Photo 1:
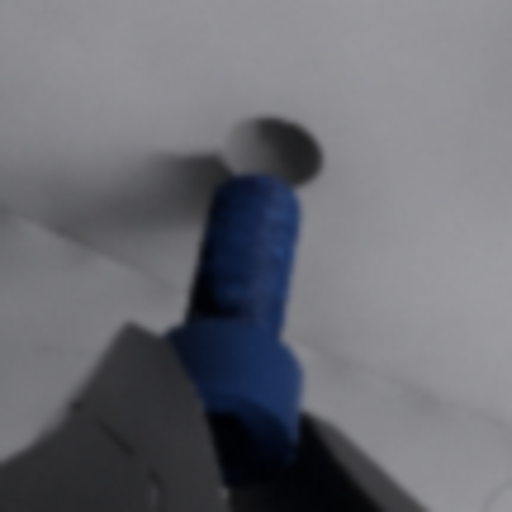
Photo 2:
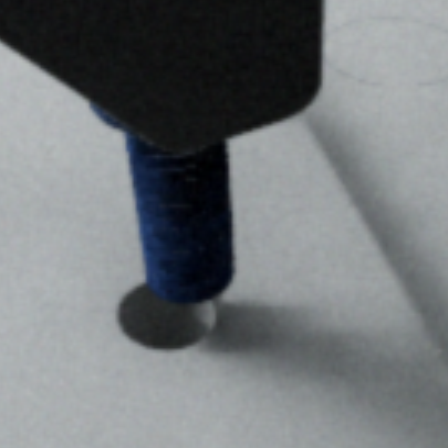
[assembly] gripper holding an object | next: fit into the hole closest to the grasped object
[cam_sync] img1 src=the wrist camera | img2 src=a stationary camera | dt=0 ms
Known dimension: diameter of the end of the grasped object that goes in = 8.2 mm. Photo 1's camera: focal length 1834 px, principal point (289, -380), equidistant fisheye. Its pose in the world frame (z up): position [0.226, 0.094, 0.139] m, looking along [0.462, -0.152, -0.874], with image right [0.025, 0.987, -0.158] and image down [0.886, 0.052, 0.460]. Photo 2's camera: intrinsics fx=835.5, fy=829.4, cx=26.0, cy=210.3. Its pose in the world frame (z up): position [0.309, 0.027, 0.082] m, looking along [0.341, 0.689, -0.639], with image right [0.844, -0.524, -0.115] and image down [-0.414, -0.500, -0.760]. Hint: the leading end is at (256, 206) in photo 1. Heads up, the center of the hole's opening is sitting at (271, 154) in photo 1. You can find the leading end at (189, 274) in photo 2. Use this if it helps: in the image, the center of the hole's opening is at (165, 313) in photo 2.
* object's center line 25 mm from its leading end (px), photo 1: (217, 413)
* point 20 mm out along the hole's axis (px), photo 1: (231, 318)
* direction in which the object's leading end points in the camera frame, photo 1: [0.11, -0.41, 0.90]
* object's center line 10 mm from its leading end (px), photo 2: (182, 192)
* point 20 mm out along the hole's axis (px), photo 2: (163, 146)
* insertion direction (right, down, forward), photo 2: [0.11, 0.76, 0.64]
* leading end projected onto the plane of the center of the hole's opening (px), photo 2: (189, 306)
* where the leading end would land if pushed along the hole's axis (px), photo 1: (265, 172)
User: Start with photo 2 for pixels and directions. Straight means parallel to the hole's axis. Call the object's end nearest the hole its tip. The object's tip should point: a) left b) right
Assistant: a
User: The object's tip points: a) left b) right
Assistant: b
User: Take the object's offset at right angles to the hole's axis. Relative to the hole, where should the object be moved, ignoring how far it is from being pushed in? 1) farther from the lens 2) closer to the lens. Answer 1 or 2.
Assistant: 2
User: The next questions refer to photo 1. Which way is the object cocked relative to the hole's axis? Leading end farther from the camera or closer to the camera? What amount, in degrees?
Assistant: farther, 4°
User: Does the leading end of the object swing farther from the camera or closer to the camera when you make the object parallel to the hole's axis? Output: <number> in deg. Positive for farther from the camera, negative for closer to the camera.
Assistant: -4
